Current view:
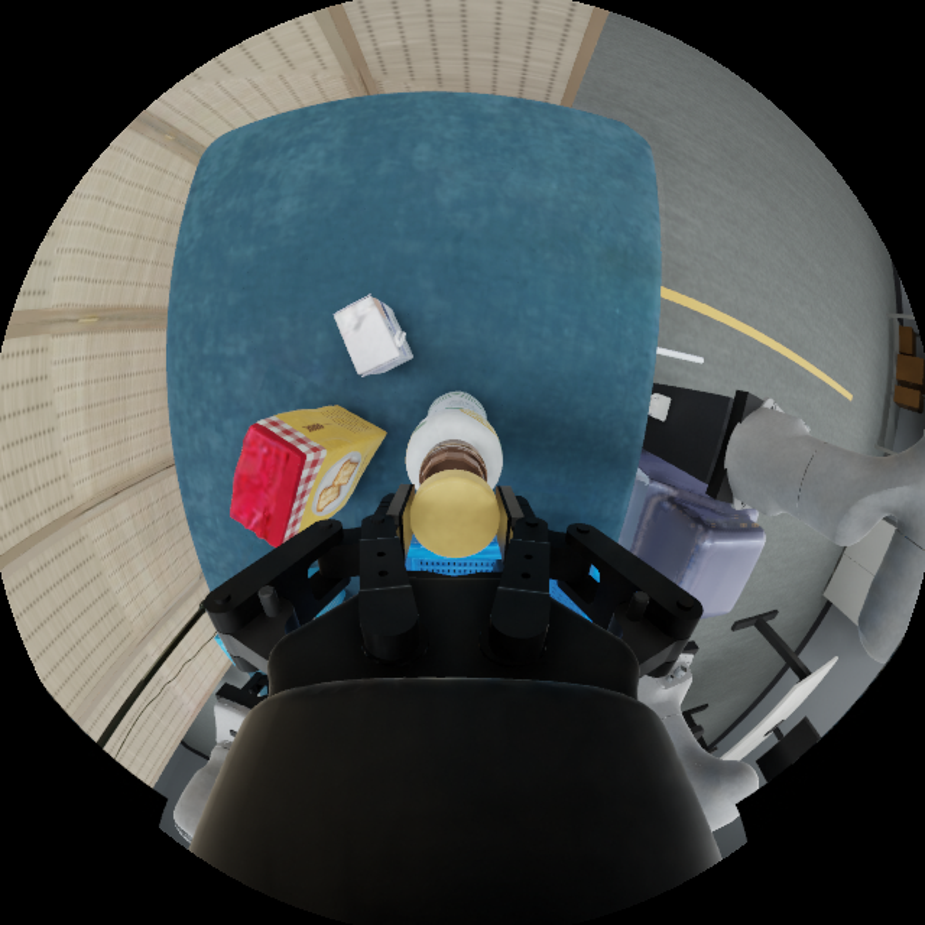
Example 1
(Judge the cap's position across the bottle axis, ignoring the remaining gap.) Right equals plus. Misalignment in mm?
1.7 mm
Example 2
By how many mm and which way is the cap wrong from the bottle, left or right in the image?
1.7 mm right
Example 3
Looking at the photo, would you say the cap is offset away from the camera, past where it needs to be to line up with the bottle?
Yes
